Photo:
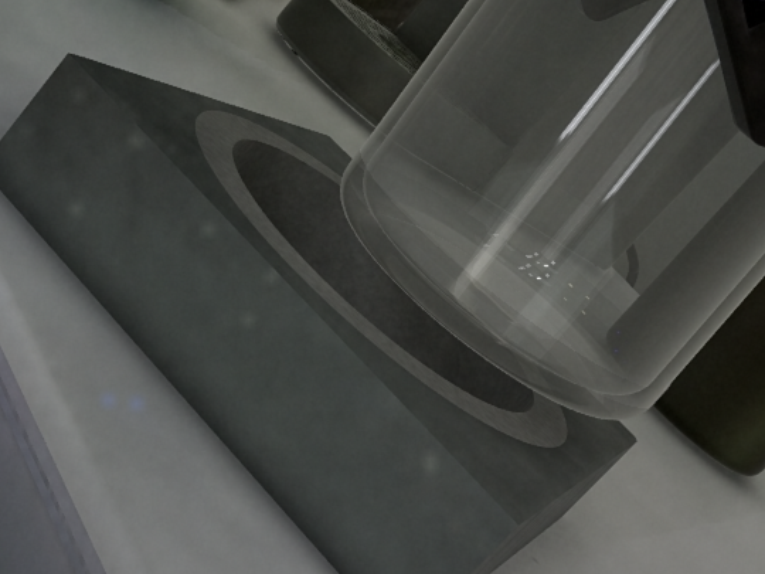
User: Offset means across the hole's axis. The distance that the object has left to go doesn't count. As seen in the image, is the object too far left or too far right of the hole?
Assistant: Too far right
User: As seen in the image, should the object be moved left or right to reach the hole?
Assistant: Left
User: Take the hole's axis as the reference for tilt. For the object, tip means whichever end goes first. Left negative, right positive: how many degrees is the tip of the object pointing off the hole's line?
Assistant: 4.3°
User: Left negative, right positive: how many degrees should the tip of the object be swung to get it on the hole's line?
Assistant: -4.3°
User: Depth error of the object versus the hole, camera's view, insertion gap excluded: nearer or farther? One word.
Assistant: farther
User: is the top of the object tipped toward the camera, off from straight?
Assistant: yes
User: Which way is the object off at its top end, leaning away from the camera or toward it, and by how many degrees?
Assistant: Toward the camera, 2.0°
